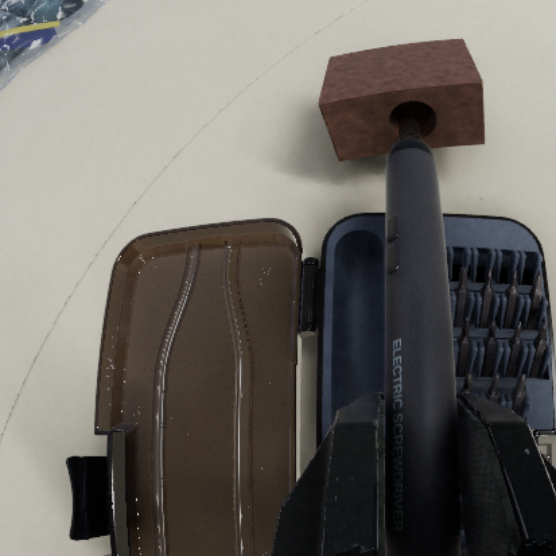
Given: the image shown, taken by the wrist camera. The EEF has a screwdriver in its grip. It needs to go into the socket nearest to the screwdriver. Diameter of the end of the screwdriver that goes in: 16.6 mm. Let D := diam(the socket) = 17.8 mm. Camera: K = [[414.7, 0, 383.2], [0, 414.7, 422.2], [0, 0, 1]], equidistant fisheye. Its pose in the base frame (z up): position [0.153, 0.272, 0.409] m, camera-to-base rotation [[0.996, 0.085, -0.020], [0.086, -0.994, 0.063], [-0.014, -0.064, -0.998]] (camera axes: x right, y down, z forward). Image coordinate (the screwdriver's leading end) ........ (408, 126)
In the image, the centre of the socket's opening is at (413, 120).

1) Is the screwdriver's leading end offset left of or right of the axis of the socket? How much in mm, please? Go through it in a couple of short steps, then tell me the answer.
Leading end at (408, 126), socket at (413, 120)
Gap along the axis ≈ 4.8 mm
Pushed straight in, it lands at (408, 119)
Its miss has a component of 4.9 px left
Scale that way ≈ 2.77 px/mm
Offset = 4.9 / 2.77 = 1.8 mm
So: Left, 1.8 mm
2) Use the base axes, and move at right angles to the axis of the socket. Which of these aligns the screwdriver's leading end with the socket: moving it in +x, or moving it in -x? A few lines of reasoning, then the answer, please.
Move right ≈ 1.8 mm, along [0.99, 0.12, 0.11]
Move away from the camera ≈ 0.7 mm, along [0.13, -0.23, -0.96]
x: 1.8 × 0.99 + 0.7 × 0.13 = 1.9 mm
So: +x
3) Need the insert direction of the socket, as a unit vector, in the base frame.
[-0.09, 0.97, -0.24]
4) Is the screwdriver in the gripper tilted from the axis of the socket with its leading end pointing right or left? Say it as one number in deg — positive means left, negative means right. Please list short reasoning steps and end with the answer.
Leading end at (408, 126)
50 mm back along its center line: (414, 223)
If it were straight, that would be at (416, 217)
The difference has a component of 2.8 px left
At about 3.57 px/mm, that's 2.8 / 3.57 = 0.8 mm
Its tail end leans asin(0.8 / 50) = 1° that way, so its leading end points right
So: -1
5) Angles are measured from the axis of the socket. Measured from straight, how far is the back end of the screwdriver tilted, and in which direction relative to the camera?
3°, away from the camera
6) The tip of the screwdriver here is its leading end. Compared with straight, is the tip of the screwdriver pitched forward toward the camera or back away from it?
The tip is pitched forward toward the camera.
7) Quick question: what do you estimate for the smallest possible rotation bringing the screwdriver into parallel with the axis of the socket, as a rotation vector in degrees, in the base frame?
[-3, 0, 1]
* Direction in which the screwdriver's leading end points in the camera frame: [0.00, -0.97, 0.25]
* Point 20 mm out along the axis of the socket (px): (416, 149)
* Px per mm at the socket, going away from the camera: 2.2
